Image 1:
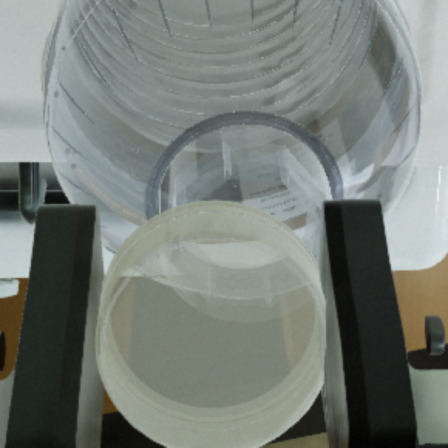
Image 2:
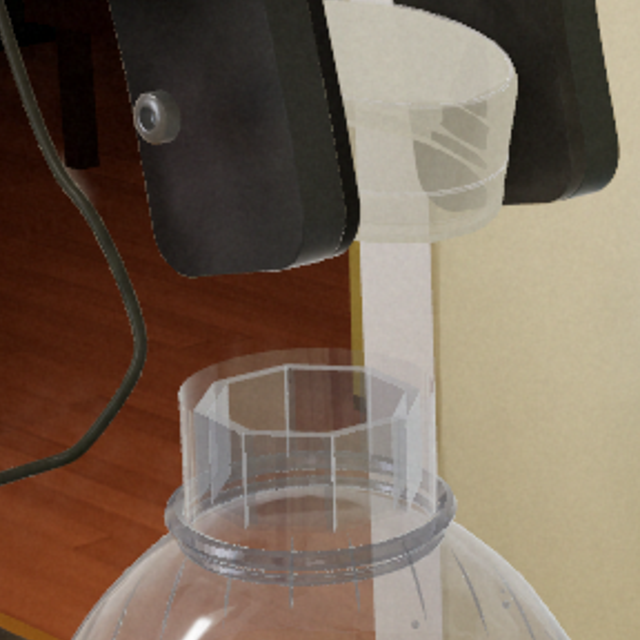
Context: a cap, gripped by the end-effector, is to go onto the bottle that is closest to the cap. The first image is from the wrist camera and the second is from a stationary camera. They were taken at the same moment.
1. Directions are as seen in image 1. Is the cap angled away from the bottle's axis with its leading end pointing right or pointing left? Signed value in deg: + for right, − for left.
0
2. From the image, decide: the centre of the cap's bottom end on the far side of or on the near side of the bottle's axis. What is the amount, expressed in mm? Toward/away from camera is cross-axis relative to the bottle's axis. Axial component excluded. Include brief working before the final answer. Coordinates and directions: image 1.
Image 1: leading end at (213, 310), bottle at (249, 240)
Image 2: leading end at (359, 178), bottle at (307, 399)
Let g be the gap along the axis, d the offset away from image 1's camera, and s the offset to the right in image 1
s ≈ -5.3 mm
In image 1 it looks 7.9 mm out along the axis: 0.48 g + 0.88 d + 0.03 s = 7.9
In image 2 it looks 20.7 mm out along the axis: 0.94 g + 0.24 d - 0.23 s = 20.7
Solving: g = 21.4 mm, d = -2.5 mm
Final answer: 2.5 mm to the near side
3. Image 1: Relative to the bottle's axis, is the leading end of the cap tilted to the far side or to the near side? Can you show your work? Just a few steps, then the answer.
Leading end at (213, 310)
10 mm back along its center line: (214, 338)
If it were straight, that would be at (216, 356)
The difference has a component of 17.3 px to the near side
At about 7.44 px/mm, that's 17.3 / 7.44 = 2.3 mm
Its back end leans asin(2.3 / 10) = 13° that way, so its leading end points to the far side
Final answer: Far side
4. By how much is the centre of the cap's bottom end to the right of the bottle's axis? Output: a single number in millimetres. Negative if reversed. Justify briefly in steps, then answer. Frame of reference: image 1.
Leading end at (213, 310), bottle at (249, 240)
Gap along the axis ≈ 21.3 mm
Pushed straight on, it lands at (208, 227)
Its miss has a component of 39.5 px left
Scale that way ≈ 7.4 px/mm
Offset = 39.5 / 7.4 = 5.3 mm
Final answer: -5.3
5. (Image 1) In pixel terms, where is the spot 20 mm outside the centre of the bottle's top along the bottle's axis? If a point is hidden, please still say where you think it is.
(258, 318)
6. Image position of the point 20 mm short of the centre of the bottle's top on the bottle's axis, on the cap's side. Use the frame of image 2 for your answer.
(300, 199)
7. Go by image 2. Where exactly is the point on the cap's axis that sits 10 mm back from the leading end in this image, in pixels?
(374, 81)
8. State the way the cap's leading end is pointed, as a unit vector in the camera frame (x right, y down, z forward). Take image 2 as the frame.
[-0.16, 0.88, 0.44]
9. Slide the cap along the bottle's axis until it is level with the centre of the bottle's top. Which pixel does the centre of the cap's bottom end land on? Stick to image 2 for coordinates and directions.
(364, 391)
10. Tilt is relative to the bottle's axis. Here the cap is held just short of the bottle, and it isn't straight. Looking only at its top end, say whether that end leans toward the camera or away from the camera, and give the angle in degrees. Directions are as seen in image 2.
Toward the camera, 10°
